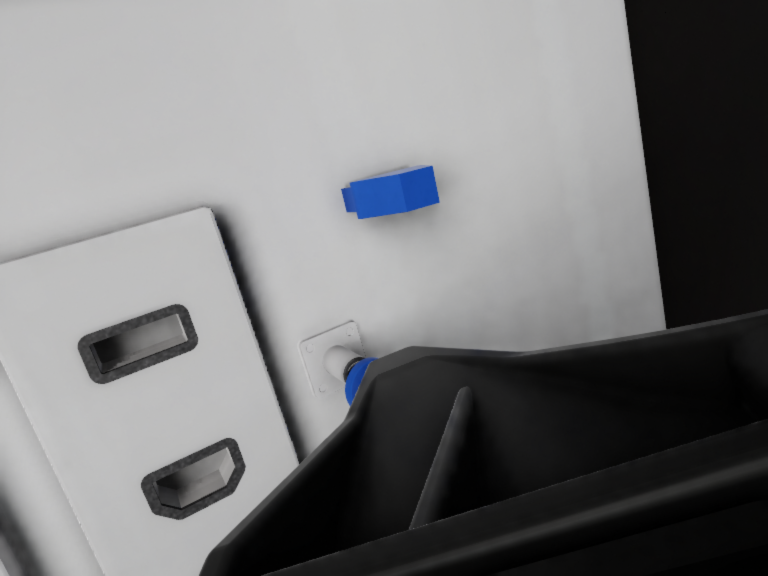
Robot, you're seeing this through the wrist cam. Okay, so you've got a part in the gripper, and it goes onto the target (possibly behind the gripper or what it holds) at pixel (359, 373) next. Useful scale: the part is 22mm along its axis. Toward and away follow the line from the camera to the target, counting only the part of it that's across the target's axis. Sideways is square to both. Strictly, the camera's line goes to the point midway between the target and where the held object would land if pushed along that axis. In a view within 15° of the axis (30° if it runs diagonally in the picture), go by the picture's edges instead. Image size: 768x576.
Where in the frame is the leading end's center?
(369, 385)
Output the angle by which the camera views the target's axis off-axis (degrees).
29°
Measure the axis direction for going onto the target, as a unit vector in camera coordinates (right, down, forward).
[-0.46, -0.11, 0.88]
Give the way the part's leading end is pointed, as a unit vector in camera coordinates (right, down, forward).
[-0.55, -0.04, 0.83]
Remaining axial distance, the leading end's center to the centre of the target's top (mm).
4.2 mm
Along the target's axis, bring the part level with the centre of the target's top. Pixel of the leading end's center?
(362, 381)
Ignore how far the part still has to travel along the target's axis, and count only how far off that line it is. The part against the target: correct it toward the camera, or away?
toward the camera
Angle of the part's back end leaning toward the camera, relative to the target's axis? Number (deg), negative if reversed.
-3
